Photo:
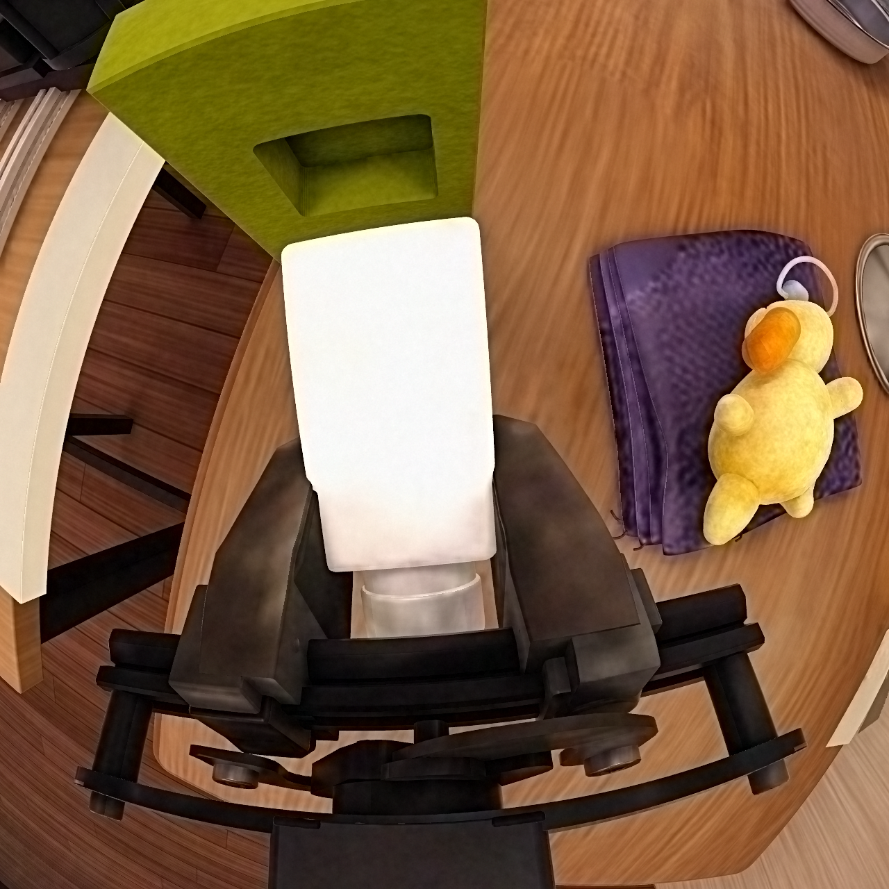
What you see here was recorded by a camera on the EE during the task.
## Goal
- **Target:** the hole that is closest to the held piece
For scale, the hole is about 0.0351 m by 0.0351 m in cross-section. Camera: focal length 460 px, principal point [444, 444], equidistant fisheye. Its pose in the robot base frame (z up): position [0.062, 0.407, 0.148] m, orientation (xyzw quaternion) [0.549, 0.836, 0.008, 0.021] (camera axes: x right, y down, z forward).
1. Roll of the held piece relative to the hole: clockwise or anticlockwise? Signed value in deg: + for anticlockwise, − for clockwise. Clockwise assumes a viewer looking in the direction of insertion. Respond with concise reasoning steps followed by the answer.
Across its leading end, its midline runs from [308, 280] to [475, 257]
Matched to the hole, that would run from [308, 280] to [475, 257]
So it's rolled about 0°
Answer: 0

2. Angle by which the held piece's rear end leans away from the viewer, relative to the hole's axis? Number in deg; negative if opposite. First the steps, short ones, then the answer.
If it were straight, the held piece would be seen about 69° from end-on
It's seen about 63° from end-on
Its rear end leans 69 - 63 = 6° toward the viewer, so its leading end points away from the viewer
Answer: -6

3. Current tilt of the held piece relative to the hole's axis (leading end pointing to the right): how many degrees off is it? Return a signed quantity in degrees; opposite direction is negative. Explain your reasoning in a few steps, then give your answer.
Leading end at [390, 267]
50 mm back along its center line: [414, 525]
If it were straight, that would be at [413, 521]
The difference has a component of 0.6 px to the left
At about 5.36 px/mm, that's 0.6 / 5.36 = 0.1 mm
Its rear end leans asin(0.1 / 50) = 0° that way
Answer: 0

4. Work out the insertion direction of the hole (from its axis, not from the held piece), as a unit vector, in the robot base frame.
[-0.88, -0.48, 0.00]

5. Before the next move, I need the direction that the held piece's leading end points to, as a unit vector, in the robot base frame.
[-0.86, -0.49, -0.11]

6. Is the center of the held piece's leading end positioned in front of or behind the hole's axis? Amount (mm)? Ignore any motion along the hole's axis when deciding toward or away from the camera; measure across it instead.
in front, 2.1 mm

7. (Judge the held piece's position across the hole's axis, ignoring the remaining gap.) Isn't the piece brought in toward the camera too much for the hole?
Yes

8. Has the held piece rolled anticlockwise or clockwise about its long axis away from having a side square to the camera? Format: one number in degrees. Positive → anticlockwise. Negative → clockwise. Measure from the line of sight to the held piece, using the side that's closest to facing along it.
7

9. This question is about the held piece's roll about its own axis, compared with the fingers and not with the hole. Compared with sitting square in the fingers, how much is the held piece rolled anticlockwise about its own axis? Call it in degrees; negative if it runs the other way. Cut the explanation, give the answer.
2

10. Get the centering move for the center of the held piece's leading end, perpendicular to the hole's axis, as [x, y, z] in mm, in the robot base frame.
[3.1, -5.6, -1.1]

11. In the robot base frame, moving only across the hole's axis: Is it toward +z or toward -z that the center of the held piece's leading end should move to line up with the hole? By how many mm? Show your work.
Move to the right ≈ -6.1 mm, along [-0.48, 0.87, -0.15]
Move away from the viewer ≈ 2.1 mm, along [0.07, -0.13, -0.99]
z: -6.1 × -0.15 + 2.1 × -0.99 = -1.2 mm
Answer: -z, 1.2 mm

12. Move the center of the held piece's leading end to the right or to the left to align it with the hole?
left

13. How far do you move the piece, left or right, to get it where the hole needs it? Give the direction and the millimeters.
6.1 mm left

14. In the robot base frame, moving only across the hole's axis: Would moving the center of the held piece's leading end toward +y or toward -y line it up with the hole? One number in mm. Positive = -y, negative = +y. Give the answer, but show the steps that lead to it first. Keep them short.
Move to the right ≈ -6.1 mm, along [-0.48, 0.87, -0.15]
Move away from the viewer ≈ 2.1 mm, along [0.07, -0.13, -0.99]
y: -6.1 × 0.87 + 2.1 × -0.13 = -5.6 mm
Answer: 5.6
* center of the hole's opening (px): [355, 171]
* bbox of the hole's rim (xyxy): [248, 112, 438, 218]
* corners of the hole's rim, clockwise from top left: [248, 146], [431, 112], [438, 198], [302, 218]
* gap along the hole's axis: 24.7 mm
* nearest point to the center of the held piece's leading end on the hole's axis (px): [359, 273]
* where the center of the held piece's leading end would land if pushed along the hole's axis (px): [383, 164]
